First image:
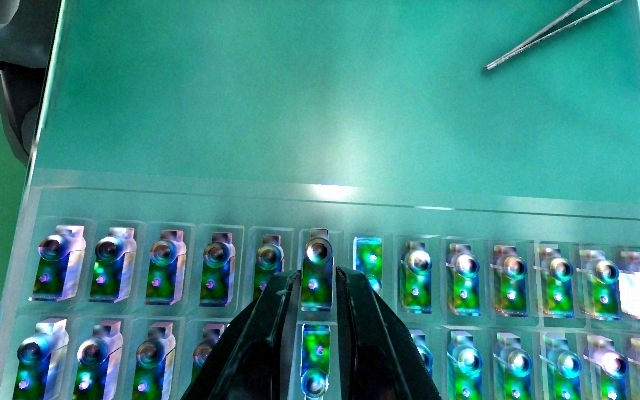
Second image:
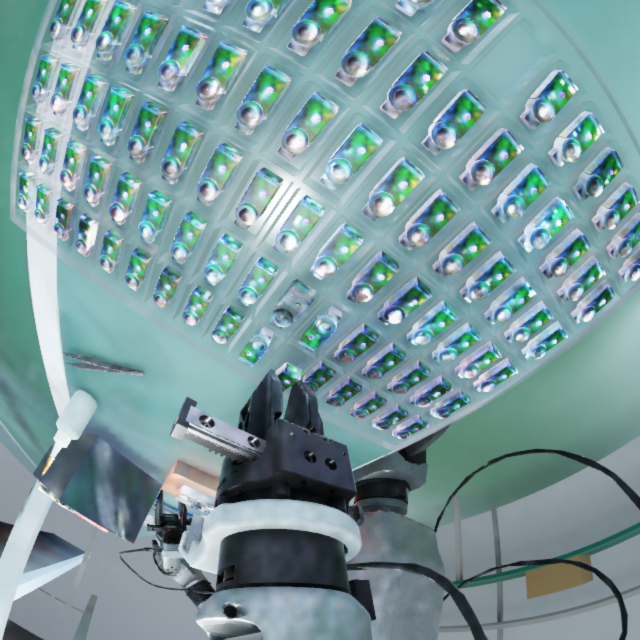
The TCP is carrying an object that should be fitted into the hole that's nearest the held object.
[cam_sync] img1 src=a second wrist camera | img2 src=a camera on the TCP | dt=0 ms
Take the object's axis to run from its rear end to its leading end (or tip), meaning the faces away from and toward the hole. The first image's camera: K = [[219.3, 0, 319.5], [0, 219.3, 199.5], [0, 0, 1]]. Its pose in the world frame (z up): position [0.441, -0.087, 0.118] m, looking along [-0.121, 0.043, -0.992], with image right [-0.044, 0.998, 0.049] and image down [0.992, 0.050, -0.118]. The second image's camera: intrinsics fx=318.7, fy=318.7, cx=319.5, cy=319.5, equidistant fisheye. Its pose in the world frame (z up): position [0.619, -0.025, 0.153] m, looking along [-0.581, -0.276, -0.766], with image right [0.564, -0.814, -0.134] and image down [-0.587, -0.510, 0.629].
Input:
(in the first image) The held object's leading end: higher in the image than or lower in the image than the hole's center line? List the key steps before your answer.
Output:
Leading end at [318, 266], hole at [319, 273]
Gap along the axis ≈ 5.0 mm
Pushed straight in, it lands at [317, 264]
Its miss has a component of 8.8 px up in the image
Scale that way ≈ 2.19 px/mm
Offset = 8.8 / 2.19 = 4.0 mm
=> higher

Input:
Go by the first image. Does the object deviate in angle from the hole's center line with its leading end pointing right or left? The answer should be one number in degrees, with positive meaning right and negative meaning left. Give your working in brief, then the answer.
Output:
Leading end at [318, 266]
10 mm back along its center line: [317, 268]
If it were straight, that would be at [319, 270]
The difference has a component of 1.1 px left
At about 2.48 px/mm, that's 1.1 / 2.48 = 0.4 mm
Its rear end leans asin(0.4 / 10) = 2° that way, so its leading end points right
=> 2

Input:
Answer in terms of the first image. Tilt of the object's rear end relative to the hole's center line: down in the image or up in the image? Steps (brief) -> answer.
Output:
Leading end at [318, 266]
10 mm back along its center line: [317, 268]
If it were straight, that would be at [319, 270]
The difference has a component of 2.9 px up in the image
At about 2.55 px/mm, that's 2.9 / 2.55 = 1.1 mm
Its rear end leans asin(1.1 / 10) = 6° that way, so its leading end points down in the image
=> up
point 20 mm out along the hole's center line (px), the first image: [322, 284]
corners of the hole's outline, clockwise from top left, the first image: [299, 228], [344, 230], [340, 320], [293, 318]
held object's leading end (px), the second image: [282, 375]
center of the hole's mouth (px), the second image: [285, 366]
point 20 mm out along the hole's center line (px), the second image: [279, 389]
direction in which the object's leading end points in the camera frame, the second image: [0.15, -0.71, 0.68]
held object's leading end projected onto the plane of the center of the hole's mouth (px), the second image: [284, 370]

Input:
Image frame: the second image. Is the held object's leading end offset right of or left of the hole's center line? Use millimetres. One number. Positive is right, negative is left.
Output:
-0.3
